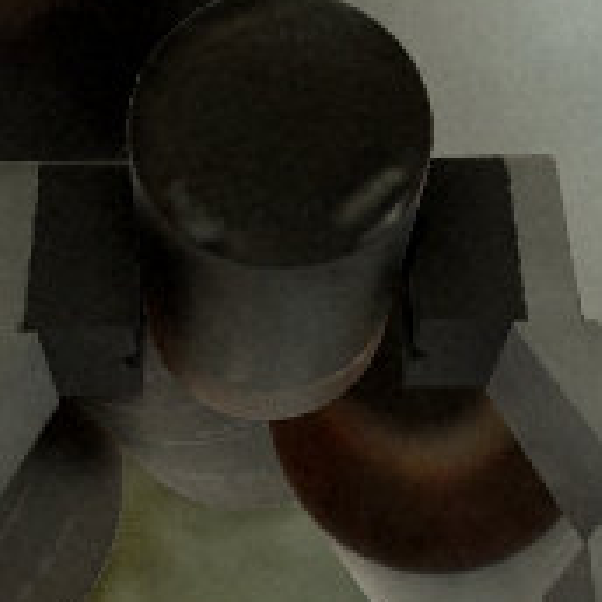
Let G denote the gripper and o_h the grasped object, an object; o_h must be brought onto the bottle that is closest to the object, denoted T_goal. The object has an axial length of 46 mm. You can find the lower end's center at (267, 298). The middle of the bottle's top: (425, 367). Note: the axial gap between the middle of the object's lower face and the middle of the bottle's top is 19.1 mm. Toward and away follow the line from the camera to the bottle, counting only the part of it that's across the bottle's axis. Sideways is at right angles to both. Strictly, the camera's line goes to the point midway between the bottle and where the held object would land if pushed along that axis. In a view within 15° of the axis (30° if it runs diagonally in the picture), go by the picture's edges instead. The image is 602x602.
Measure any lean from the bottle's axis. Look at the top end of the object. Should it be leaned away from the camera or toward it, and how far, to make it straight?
Away from the camera, 7 degrees

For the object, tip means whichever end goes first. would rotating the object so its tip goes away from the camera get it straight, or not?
no

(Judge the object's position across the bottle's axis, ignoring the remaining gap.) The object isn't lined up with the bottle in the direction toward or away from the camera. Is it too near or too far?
Too far

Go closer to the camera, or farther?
Closer.

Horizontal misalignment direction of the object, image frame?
left

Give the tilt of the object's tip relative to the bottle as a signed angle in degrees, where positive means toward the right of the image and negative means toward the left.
-12°

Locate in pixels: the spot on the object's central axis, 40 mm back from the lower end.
(279, 144)

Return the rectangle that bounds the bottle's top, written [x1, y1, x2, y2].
[316, 260, 536, 484]

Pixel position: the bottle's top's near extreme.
(477, 473)

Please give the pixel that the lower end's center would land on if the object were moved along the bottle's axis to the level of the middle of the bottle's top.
(298, 353)
